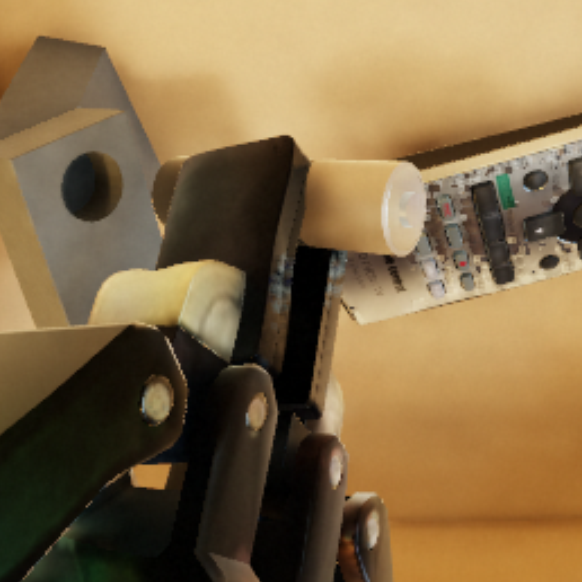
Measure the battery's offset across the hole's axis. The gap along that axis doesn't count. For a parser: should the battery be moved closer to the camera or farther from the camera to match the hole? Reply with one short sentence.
It should be moved closer to the camera.
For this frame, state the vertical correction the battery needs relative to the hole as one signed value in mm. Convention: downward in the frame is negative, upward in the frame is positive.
-2.0 mm
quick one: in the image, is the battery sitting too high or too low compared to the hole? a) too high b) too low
a
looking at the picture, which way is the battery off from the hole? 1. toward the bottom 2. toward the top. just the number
2
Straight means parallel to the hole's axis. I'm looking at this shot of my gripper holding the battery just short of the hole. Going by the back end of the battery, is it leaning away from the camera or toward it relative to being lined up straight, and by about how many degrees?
Away from the camera, 8°
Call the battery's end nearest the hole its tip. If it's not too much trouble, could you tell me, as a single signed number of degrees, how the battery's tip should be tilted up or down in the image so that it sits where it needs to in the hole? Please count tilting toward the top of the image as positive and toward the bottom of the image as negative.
+5°
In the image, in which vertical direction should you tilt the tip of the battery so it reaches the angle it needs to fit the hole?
Up
